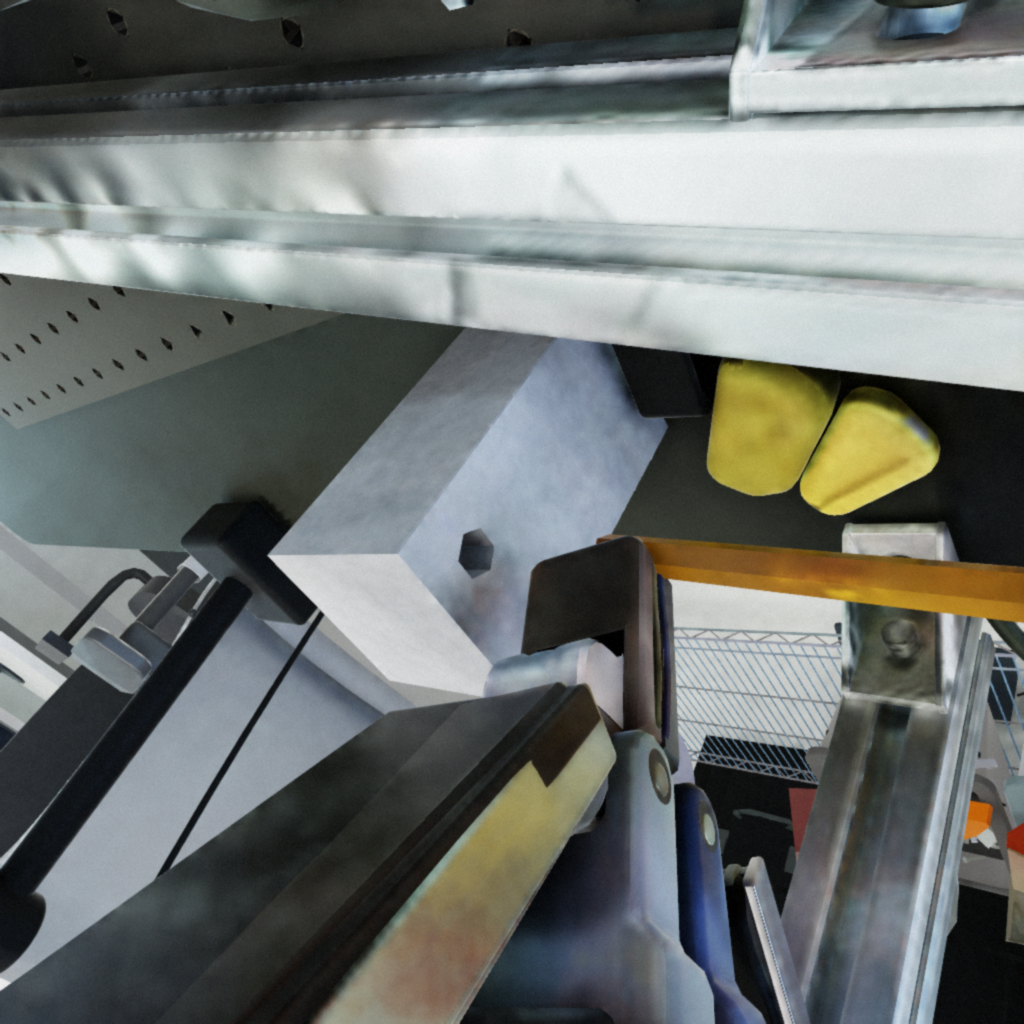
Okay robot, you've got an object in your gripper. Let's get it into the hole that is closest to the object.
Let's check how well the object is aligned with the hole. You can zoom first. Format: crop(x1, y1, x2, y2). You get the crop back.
crop(390, 340, 850, 800)
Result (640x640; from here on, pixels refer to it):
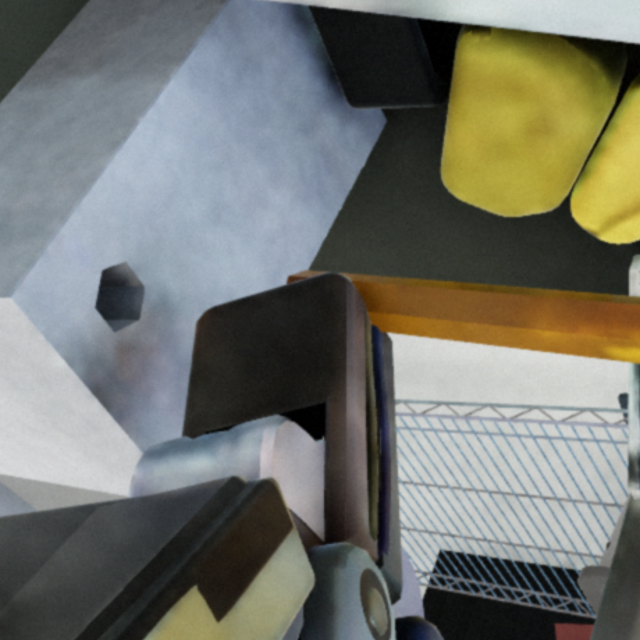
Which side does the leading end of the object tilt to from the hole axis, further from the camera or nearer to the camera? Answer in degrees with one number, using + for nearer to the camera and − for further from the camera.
-3
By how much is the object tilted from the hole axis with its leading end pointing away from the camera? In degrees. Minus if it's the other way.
3
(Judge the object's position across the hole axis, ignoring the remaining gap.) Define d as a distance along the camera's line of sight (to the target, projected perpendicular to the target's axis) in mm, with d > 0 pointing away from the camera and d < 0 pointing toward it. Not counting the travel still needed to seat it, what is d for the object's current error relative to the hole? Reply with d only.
4.7
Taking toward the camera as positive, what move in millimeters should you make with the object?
4.7 mm
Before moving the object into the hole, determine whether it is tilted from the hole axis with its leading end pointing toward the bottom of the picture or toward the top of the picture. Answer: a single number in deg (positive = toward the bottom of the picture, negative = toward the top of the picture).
-5
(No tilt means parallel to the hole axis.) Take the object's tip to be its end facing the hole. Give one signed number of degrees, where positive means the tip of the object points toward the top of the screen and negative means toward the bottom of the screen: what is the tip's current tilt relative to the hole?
5
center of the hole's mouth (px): (120, 296)
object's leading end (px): (295, 295)
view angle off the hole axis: 45°
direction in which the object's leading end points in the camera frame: [-0.70, -0.04, 0.71]
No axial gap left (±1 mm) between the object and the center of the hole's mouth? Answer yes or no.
no
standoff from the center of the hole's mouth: 29.0 mm
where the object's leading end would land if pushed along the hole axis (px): (142, 296)
